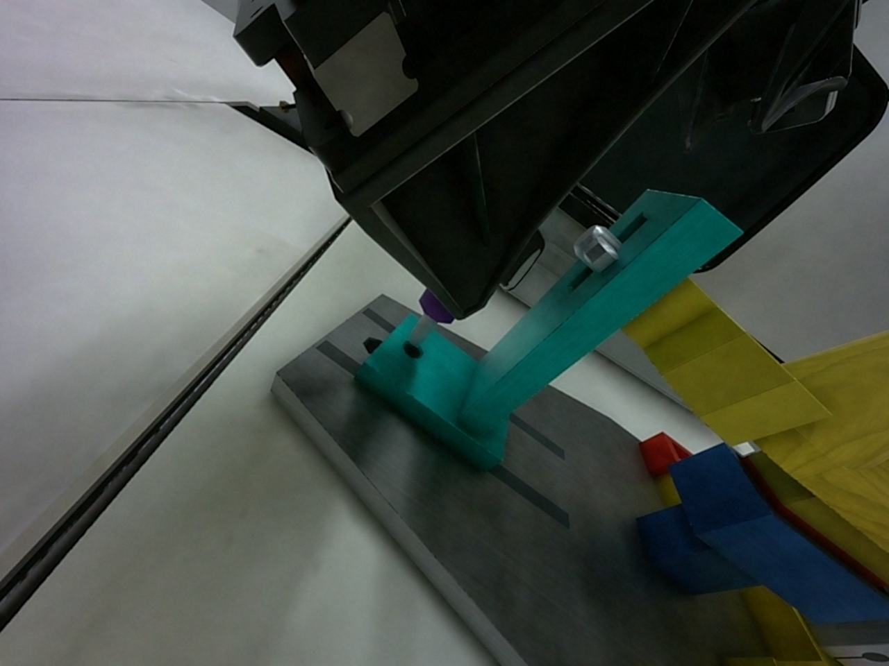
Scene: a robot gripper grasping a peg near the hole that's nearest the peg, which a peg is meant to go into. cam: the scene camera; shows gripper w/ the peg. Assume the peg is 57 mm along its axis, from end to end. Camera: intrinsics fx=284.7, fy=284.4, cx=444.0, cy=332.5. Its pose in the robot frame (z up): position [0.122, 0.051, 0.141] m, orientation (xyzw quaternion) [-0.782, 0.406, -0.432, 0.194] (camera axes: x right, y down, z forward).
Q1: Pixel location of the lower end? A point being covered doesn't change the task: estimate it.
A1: [413, 342]
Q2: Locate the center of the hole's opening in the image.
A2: [413, 349]
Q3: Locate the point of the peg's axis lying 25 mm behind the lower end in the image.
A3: [438, 307]
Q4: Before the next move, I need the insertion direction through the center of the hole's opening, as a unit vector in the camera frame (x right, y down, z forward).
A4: [-0.52, 0.65, 0.55]
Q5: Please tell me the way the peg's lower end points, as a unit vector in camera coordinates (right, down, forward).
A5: [-0.51, 0.66, 0.56]
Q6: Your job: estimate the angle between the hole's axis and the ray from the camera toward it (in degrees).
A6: 50°
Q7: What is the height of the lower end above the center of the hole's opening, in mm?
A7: 4 mm
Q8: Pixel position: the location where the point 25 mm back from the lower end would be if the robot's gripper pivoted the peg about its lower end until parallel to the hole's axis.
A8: [438, 307]
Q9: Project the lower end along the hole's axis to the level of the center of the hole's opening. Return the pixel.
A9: [410, 347]
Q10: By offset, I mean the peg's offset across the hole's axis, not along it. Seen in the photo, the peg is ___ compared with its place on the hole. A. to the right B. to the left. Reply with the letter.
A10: B
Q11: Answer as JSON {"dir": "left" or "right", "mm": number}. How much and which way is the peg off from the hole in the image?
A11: {"dir": "left", "mm": 2}
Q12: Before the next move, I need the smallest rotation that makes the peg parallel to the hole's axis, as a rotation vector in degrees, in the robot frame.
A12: [0, 0, 0]
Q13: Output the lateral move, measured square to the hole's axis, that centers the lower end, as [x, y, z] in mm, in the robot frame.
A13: [0.0, -1.8, 0.0]
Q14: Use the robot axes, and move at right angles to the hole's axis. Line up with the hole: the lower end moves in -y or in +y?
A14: -y
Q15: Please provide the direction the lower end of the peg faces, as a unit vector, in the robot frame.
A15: [0.00, -0.01, -1.00]
